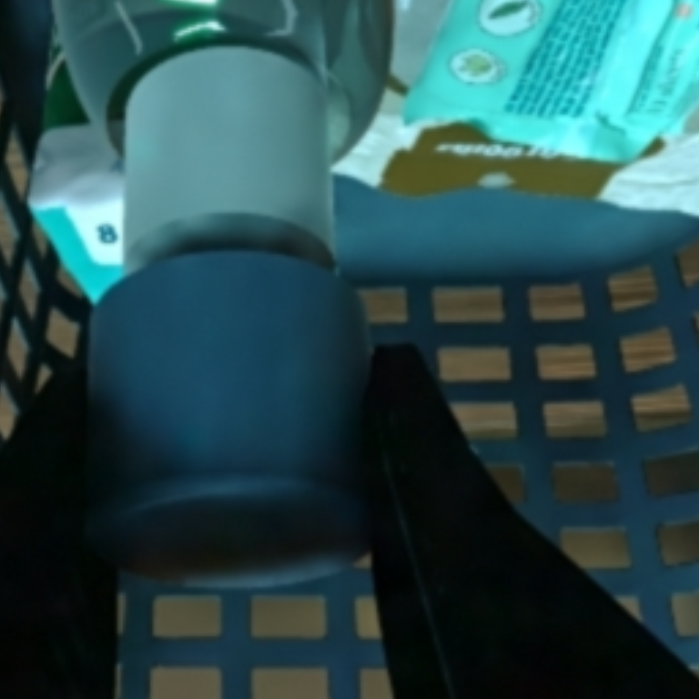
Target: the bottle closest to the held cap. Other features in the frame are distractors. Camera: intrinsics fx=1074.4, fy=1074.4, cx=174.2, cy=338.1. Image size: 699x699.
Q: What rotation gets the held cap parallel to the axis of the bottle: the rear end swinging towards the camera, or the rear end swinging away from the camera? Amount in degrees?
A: away, 1 deg
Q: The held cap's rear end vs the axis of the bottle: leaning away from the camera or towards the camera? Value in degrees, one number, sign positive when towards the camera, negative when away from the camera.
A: 1
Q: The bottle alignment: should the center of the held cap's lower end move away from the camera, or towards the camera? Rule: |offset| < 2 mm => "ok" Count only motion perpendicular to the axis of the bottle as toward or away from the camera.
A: away
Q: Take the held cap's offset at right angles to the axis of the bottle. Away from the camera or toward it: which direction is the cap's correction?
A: Away from the camera.
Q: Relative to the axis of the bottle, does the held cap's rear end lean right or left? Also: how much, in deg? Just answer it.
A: right, 1 deg
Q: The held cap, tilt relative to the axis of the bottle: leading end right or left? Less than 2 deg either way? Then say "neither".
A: neither
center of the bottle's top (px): x=228, y=280
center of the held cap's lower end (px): x=228, y=329
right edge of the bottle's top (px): x=336, y=279
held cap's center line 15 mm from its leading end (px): x=231, y=447
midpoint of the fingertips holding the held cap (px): x=233, y=397
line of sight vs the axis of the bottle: 58 deg
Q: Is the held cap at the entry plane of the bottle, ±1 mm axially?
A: no
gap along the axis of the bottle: 8.6 mm
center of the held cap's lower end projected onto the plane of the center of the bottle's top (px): x=227, y=266
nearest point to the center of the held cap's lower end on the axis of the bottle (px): x=228, y=342
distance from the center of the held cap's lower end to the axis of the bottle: 3.2 mm
